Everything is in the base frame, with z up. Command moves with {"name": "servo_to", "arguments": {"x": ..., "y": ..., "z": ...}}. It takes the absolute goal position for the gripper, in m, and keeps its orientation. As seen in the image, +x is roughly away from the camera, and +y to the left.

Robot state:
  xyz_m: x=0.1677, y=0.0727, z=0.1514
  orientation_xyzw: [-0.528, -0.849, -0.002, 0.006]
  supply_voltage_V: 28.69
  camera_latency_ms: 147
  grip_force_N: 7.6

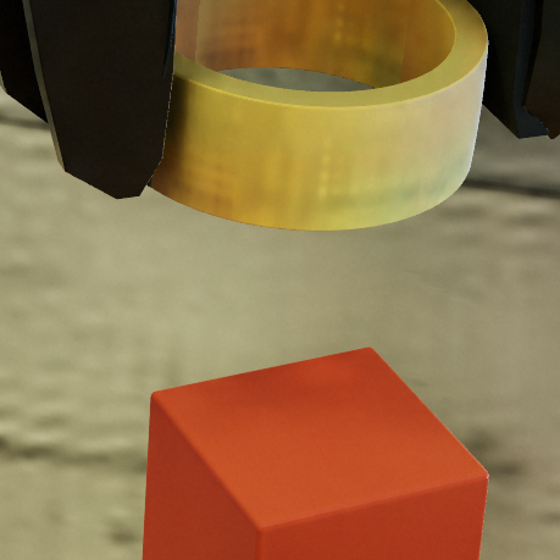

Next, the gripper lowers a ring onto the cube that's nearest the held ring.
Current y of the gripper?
0.0727 m
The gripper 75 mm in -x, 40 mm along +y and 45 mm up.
{"name": "servo_to", "arguments": {"x": 0.0927, "y": 0.1127, "z": 0.1964}}
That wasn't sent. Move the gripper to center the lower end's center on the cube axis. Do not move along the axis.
{"name": "servo_to", "arguments": {"x": 0.1569, "y": 0.0668, "z": 0.1514}}
